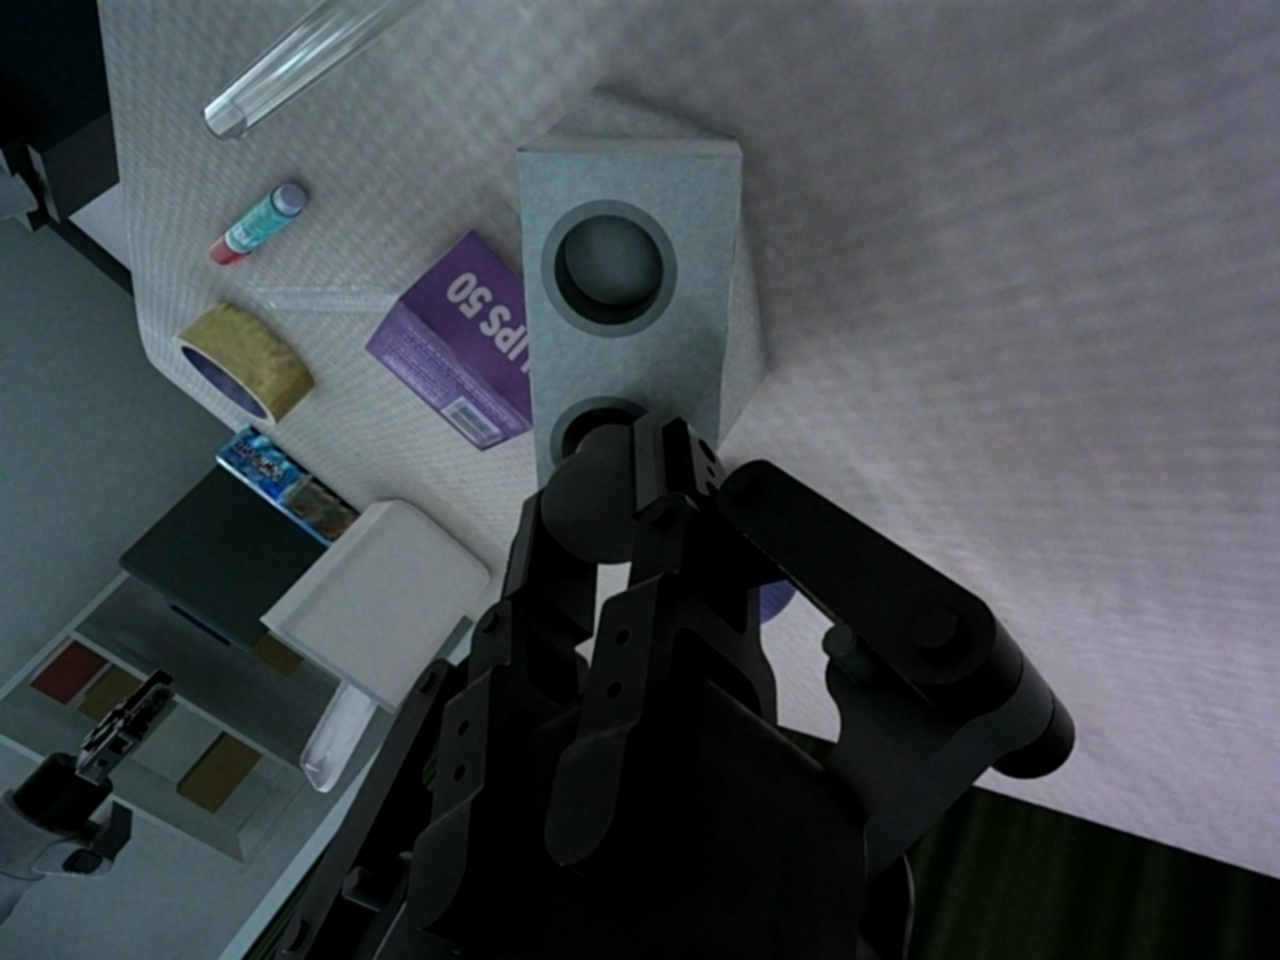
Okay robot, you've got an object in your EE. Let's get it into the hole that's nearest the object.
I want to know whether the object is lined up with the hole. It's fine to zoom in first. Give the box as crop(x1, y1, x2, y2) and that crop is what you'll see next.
crop(550, 340, 770, 560)
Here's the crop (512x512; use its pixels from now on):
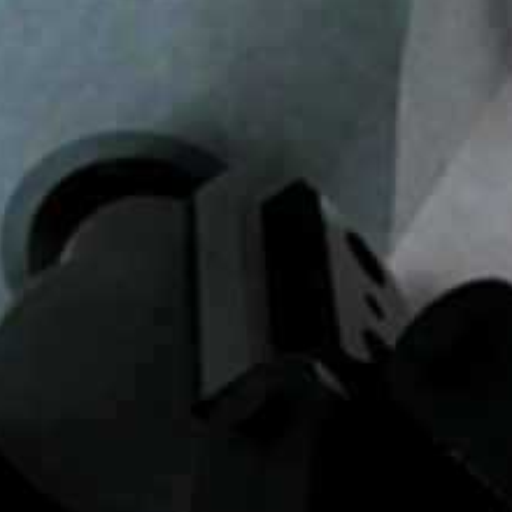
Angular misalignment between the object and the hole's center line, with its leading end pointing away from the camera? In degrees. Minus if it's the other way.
0
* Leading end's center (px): (154, 275)
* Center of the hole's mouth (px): (137, 257)
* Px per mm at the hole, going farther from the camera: 7.5
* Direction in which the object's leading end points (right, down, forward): [0.07, -0.51, 0.86]
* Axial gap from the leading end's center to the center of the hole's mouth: 3.0 mm
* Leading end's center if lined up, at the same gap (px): (134, 270)
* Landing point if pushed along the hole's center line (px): (157, 262)
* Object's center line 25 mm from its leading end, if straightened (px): (131, 395)
